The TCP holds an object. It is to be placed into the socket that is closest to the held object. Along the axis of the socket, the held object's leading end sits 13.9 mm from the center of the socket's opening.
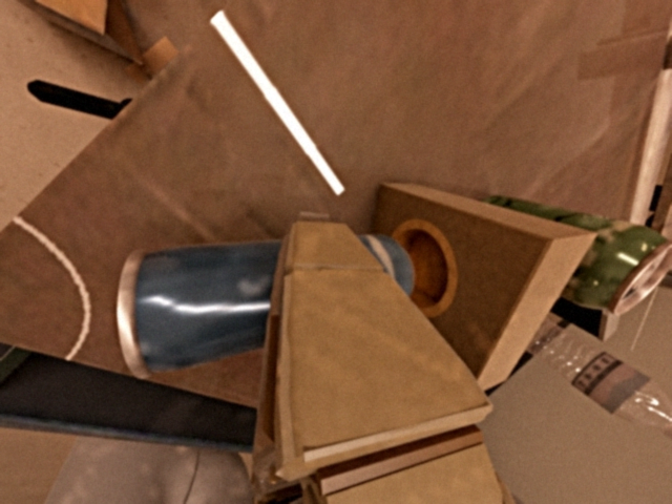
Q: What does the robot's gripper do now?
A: Tilt the object's back end 6° further from the camera, pivoting on its leading end. Move the object 7 mm nearer to the camera. Then push it straight in.

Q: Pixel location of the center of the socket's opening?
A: (415, 267)

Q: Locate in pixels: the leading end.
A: (392, 271)

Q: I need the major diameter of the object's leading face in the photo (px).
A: 63 px

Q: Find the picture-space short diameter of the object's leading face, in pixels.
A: 41 px

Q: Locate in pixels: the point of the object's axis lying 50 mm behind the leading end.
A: (326, 282)

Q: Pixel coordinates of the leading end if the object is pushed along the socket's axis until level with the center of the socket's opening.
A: (408, 269)

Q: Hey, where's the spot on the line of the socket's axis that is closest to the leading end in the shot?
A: (398, 270)

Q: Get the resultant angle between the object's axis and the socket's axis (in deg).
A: 6°
